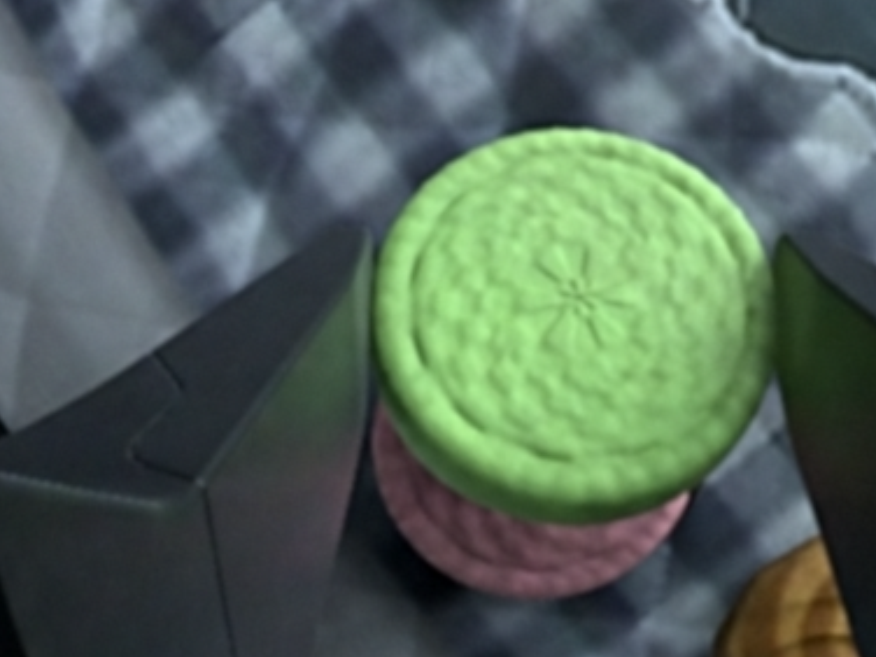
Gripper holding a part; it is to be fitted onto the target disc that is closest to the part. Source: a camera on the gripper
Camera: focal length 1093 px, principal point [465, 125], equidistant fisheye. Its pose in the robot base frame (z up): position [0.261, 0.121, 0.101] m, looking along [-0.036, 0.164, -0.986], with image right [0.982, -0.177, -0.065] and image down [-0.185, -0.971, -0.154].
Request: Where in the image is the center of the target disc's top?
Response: [535, 445]

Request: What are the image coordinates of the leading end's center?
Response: [569, 337]

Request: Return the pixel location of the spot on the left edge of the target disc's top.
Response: [372, 443]

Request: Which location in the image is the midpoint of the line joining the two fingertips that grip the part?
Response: [552, 279]

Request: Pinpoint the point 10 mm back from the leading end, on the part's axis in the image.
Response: [578, 297]

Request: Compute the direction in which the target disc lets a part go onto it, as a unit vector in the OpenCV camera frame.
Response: [0.07, 0.15, 0.99]

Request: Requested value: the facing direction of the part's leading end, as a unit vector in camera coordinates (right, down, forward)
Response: [-0.01, 0.56, 0.83]

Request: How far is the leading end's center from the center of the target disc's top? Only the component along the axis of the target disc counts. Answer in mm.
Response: Unclear when looking along the axis: roughly 11 to 25 mm. A side view would help.

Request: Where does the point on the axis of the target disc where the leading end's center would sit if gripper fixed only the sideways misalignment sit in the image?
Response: [535, 462]

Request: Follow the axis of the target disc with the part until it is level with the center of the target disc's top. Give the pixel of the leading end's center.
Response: [566, 333]

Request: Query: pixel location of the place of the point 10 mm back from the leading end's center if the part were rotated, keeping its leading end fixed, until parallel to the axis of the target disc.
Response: [572, 341]

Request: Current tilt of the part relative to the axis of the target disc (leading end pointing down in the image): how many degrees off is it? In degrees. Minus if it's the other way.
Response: 25.1

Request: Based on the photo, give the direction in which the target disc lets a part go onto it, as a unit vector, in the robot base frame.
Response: [0.00, 0.00, -1.00]

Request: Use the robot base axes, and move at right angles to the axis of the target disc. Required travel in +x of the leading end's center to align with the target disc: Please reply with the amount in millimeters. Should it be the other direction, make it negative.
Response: -6

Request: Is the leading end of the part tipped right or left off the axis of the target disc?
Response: left

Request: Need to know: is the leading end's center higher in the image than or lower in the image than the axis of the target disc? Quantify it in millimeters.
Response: higher, 13 mm

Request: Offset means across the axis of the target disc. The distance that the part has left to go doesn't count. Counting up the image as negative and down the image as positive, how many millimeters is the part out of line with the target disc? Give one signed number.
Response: -13 mm

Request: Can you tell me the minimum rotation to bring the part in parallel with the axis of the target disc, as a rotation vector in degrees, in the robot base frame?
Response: [24, -8, 0]
